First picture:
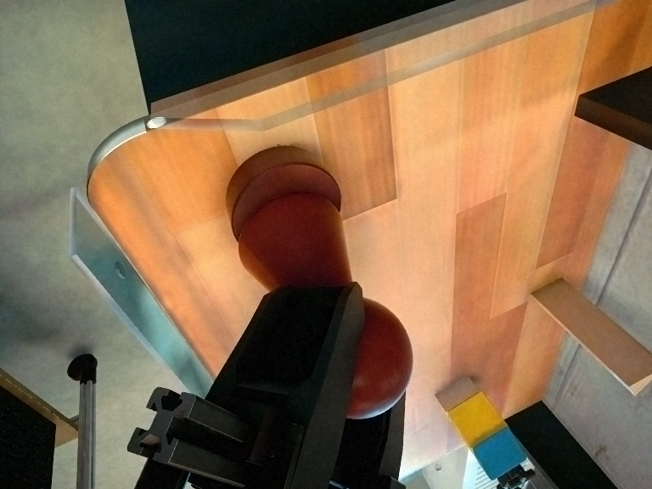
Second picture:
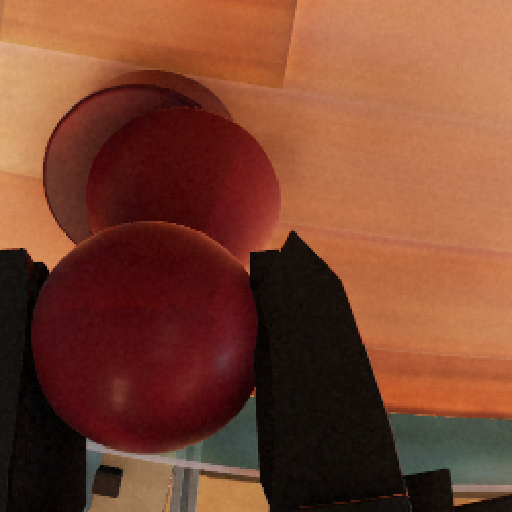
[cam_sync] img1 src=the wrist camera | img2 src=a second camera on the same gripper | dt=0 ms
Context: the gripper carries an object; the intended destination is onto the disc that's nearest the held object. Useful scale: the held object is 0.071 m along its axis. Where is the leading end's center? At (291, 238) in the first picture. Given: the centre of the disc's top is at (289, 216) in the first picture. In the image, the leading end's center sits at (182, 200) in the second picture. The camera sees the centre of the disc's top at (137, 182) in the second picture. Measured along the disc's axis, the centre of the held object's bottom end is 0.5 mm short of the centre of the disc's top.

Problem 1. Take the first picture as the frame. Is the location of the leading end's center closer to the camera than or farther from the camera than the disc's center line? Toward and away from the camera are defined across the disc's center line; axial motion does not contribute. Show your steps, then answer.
The first picture: leading end at (291, 238), disc at (289, 216)
The second picture: leading end at (182, 200), disc at (137, 182)
Let g be the gap along the axis, d the offset away from the first picture's camera, and s the offset to the right in the first picture
s ≈ -3.4 mm
In the first picture it looks 7.4 mm out along the axis: 0.63 g + 0.78 d + 0.01 s = 7.4
In the second picture it looks 9.8 mm across the axis (right is positive): 0.93 d - 0.36 s = 9.8
Solving: g = 0.4 mm, d = 9.2 mm
=> farther
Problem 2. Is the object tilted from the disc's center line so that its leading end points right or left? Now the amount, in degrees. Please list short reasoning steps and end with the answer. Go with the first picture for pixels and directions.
Leading end at (291, 238)
50 mm back along its center line: (347, 343)
If it were straight, that would be at (348, 344)
The difference has a component of 0.6 px left
At about 3.62 px/mm, that's 0.6 / 3.62 = 0.2 mm
Its tail end leans asin(0.2 / 50) = 0° that way
=> 0 deg
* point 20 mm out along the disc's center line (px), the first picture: (309, 250)
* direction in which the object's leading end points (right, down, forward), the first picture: [-0.37, -0.59, 0.72]
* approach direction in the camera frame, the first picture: [-0.37, -0.59, 0.71]
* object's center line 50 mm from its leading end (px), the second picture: (153, 321)
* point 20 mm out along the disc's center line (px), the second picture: (123, 217)
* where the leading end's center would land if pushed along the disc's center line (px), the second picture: (183, 199)
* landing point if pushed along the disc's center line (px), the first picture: (291, 238)
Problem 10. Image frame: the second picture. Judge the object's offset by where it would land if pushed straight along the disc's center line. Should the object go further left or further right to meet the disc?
left
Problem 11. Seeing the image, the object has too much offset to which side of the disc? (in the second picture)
The right
